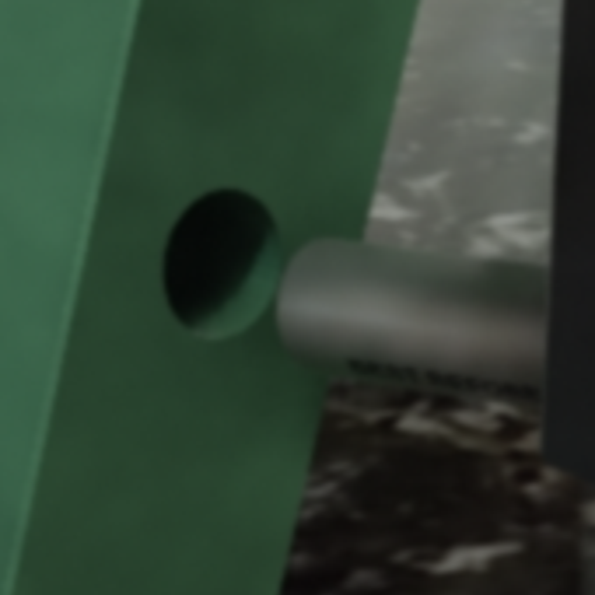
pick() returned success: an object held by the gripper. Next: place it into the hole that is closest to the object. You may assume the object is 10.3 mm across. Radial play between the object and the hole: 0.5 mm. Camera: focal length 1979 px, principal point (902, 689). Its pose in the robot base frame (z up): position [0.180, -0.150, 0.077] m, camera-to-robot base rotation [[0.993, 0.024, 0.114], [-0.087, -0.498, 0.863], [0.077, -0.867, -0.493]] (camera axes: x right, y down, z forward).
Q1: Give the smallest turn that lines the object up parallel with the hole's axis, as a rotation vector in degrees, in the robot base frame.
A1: [3, 4, -8]
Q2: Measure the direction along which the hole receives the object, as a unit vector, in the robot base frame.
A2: [-0.80, 0.60, 0.00]
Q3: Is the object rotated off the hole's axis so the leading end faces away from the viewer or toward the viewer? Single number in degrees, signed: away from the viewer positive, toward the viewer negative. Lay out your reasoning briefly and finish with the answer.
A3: If it were straight, the object would be seen about 46° from end-on
It's seen about 51° from end-on
Its tail end leans 51 - 46 = 5° away from the viewer, so its leading end points toward the viewer
=> -5
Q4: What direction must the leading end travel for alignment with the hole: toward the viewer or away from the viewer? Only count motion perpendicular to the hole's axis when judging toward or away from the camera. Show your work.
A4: Leading end at (315, 305), hole at (223, 264)
Gap along the axis ≈ 5.0 mm
Pushed straight in, it lands at (268, 290)
Its miss has a component of 50.0 px away from the viewer
Scale that way ≈ 10.07 px/mm
Offset = 50.0 / 10.07 = 5.0 mm
=> toward
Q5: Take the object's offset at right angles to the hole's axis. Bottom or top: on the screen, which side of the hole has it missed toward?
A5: bottom
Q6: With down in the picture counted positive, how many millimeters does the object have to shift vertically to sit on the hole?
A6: -0.8 mm
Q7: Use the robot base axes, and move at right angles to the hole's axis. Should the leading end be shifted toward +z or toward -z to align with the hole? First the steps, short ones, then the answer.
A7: Move toward the bottom of the picture ≈ -0.8 mm, along [-0.27, -0.36, -0.89]
Move away from the viewer ≈ -5.0 mm, along [0.53, 0.72, -0.45]
z: -0.8 × -0.89 + -5.0 × -0.45 = 3.0 mm
=> +z
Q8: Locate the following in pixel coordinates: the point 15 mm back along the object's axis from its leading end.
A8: (480, 328)
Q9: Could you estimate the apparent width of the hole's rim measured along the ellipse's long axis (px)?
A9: 151
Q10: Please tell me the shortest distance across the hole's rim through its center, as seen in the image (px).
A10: 116
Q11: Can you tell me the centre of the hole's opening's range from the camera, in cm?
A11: 16.0 cm
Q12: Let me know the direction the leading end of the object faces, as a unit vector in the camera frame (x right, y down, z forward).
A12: [-0.91, -0.19, 0.36]
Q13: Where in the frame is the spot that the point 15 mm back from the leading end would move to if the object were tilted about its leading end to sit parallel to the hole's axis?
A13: (464, 353)
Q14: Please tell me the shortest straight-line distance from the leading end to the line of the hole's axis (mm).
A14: 5.0
